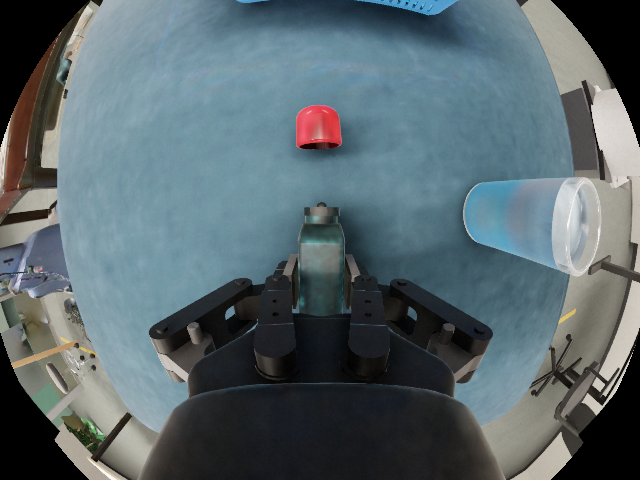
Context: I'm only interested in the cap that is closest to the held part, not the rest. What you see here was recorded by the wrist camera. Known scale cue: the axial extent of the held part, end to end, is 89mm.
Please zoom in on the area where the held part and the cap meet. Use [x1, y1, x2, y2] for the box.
[200, 100, 440, 340]
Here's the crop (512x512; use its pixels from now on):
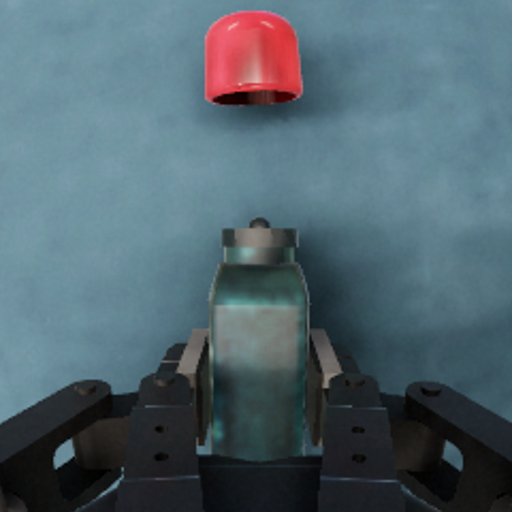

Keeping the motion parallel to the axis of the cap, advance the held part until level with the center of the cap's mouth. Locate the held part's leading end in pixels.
[253, 100]

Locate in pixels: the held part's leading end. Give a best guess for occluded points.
[259, 216]

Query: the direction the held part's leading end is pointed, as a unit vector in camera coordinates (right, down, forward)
[0.01, -0.99, -0.11]

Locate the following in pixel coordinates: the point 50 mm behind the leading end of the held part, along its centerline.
[258, 378]

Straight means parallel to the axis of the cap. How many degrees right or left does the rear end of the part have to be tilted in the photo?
3.1° right.

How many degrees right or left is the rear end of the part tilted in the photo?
3.1° left.

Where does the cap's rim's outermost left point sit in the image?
[211, 100]

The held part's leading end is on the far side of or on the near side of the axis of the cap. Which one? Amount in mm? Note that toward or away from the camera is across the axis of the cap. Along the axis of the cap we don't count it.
Can't tell exactly from this view: somewhere between 4 mm to the near side and 11 mm to the far side. I'd look again from closer, or from another side.

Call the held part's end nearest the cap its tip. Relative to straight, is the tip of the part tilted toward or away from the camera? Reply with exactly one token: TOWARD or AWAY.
AWAY

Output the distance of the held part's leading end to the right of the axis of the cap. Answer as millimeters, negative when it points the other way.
0

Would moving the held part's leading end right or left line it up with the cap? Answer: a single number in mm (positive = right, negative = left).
0

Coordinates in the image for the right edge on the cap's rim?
[296, 96]

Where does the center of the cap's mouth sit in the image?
[254, 98]

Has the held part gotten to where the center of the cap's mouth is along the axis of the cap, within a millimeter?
No
